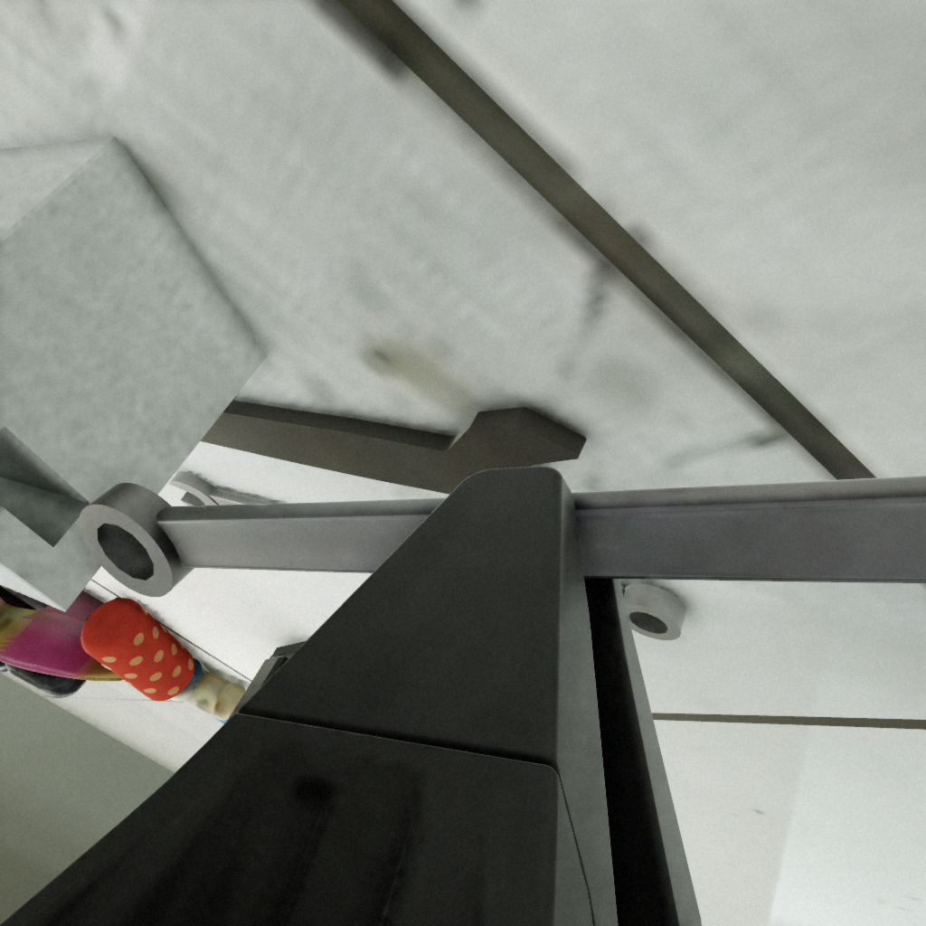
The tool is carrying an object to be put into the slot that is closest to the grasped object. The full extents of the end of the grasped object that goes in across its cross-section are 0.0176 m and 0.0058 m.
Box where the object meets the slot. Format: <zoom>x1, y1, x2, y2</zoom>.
<zoom>0, 220, 530, 750</zoom>
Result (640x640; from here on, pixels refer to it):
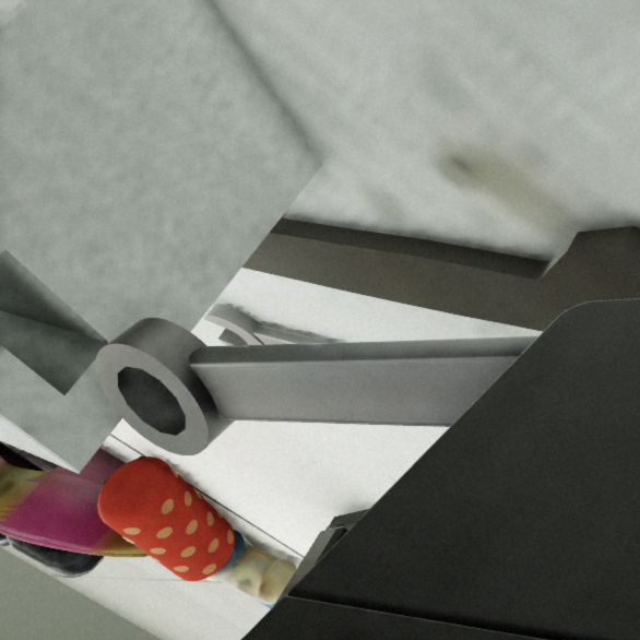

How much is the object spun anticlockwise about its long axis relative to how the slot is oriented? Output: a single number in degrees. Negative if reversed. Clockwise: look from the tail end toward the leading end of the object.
-18

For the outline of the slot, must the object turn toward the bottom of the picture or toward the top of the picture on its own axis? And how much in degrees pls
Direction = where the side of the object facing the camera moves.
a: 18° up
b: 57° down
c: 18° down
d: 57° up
c

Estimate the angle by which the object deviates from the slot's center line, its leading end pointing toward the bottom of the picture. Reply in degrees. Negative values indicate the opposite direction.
11

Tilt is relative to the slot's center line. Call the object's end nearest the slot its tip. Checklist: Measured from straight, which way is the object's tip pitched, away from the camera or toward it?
The tip is pitched 5° away from the camera.

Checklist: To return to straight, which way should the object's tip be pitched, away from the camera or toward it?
The tip should be pitched 5° toward the camera.
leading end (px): (126, 387)
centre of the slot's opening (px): (36, 325)
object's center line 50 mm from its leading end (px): (414, 383)
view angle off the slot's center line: 31°
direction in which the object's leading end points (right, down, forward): [-0.85, 0.06, 0.53]
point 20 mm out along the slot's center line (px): (119, 350)
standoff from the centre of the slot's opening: 22.7 mm
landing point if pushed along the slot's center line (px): (30, 356)
